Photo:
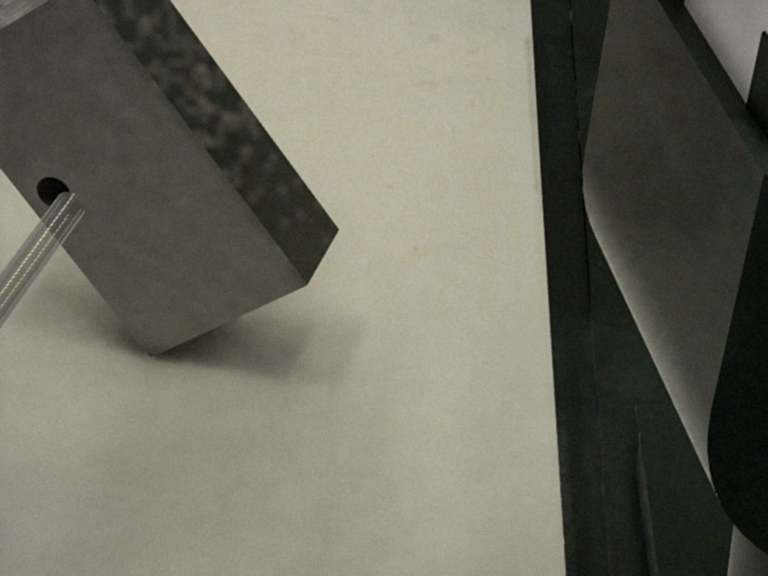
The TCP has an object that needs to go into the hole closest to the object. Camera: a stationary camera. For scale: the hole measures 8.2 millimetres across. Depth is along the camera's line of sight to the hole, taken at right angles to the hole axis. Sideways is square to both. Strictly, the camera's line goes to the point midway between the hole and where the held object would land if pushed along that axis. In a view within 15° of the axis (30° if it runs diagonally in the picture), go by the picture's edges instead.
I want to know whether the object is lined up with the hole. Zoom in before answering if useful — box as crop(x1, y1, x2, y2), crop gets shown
crop(10, 110, 200, 300)
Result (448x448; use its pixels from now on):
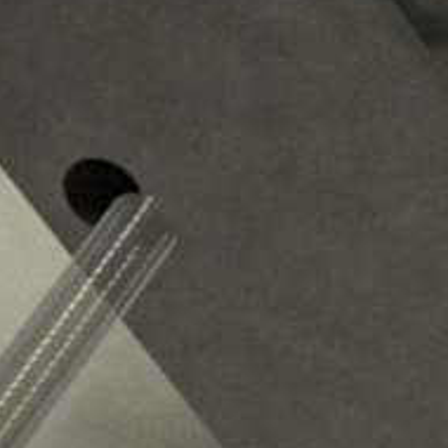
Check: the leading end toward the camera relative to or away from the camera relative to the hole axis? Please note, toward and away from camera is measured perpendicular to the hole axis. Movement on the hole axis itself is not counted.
Toward
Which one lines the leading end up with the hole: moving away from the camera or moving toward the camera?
Away
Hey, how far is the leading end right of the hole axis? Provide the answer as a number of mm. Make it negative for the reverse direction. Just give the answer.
4.5
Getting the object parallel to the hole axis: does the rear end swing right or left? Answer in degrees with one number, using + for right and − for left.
-1
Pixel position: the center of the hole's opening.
[103, 195]
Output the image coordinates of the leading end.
[143, 224]
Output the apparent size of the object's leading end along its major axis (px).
73
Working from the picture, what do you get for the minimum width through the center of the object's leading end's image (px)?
55
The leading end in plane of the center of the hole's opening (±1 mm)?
No
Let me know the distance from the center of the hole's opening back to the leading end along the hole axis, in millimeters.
7.8
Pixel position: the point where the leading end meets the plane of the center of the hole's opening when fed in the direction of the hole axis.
[177, 180]
